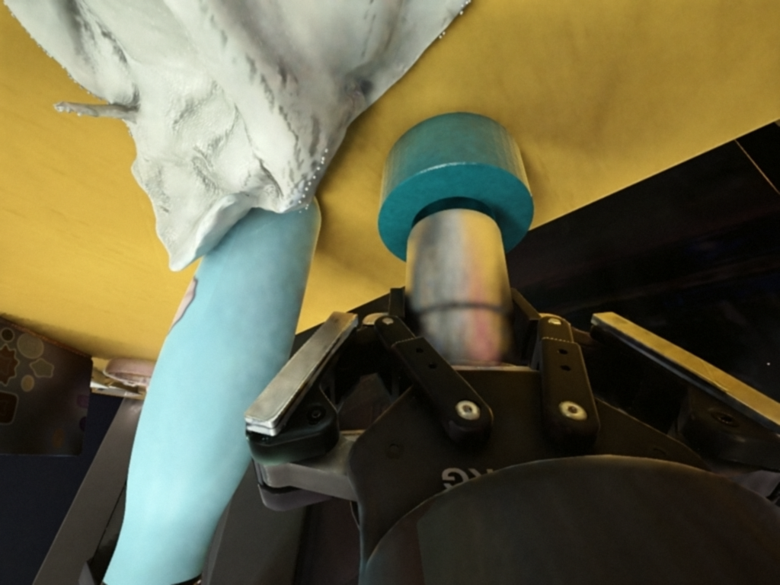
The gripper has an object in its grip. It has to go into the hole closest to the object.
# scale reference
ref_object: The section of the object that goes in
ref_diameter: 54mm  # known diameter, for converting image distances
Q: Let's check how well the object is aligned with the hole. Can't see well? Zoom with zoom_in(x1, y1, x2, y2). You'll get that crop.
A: zoom_in(300, 130, 610, 440)
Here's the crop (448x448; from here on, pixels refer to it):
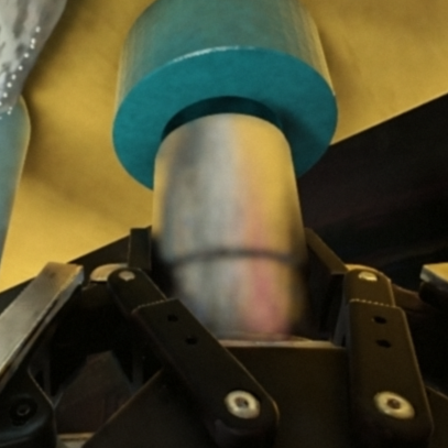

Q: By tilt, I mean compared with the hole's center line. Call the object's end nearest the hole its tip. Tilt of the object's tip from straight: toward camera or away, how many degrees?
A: Toward, 4°

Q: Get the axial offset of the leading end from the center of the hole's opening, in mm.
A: 18.1 mm

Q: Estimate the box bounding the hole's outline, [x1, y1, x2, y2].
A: [160, 95, 282, 179]

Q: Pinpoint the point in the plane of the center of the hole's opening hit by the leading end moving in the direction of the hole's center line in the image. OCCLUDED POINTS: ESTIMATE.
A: (217, 120)

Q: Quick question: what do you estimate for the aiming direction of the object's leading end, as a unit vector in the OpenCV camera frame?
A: [0.05, -0.89, 0.45]

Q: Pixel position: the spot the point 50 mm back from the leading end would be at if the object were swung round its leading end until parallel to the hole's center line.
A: (227, 260)

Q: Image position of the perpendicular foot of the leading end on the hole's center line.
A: (222, 173)

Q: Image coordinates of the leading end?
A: (220, 152)

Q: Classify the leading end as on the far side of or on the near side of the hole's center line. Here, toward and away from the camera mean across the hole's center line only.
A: Near side

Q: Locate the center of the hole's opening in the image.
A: (219, 142)

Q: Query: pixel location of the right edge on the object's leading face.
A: (282, 146)

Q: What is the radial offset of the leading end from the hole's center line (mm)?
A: 14.0 mm
